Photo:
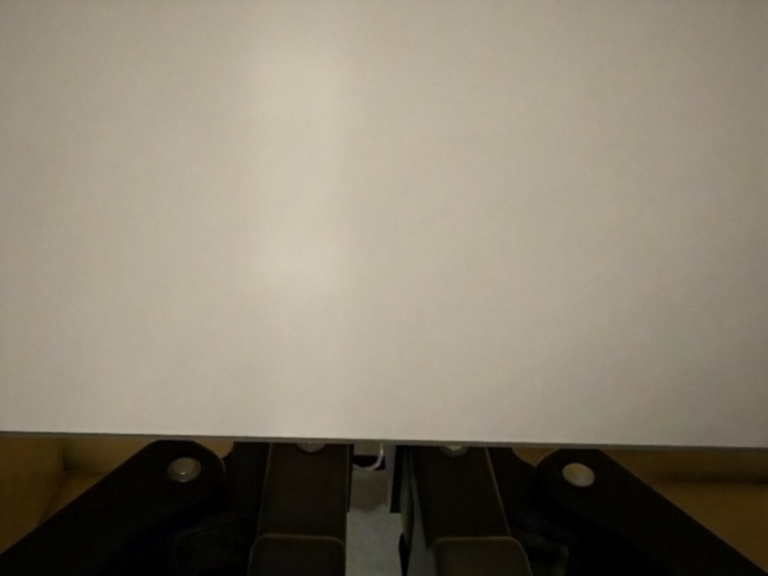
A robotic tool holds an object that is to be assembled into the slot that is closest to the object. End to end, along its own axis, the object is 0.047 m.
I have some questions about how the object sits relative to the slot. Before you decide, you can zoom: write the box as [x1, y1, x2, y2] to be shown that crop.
[290, 400, 420, 530]
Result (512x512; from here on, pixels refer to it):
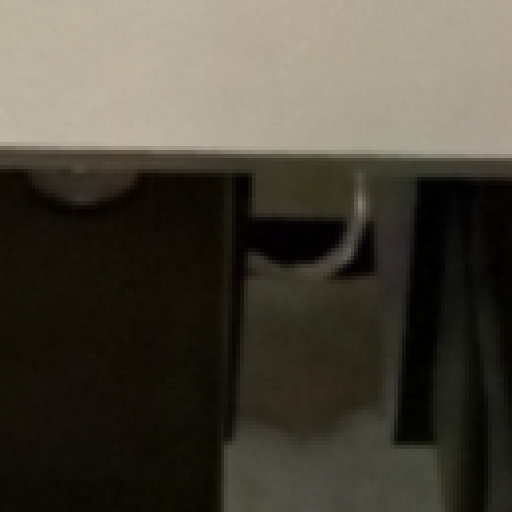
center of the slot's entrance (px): (276, 246)

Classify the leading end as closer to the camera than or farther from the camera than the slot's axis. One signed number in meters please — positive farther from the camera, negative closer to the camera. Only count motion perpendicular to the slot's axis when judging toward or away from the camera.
-0.0042

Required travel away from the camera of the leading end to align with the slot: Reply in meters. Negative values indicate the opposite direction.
0.0042
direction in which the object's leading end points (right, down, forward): [-0.07, 0.97, 0.24]

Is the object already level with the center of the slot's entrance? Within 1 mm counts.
yes
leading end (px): (276, 282)
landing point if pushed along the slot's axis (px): (275, 290)
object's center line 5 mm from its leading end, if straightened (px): (282, 204)

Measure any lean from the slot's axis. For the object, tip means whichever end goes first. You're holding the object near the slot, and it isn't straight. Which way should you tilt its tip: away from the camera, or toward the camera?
away

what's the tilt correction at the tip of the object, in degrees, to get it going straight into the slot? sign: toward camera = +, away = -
-8°
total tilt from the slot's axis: 8 degrees
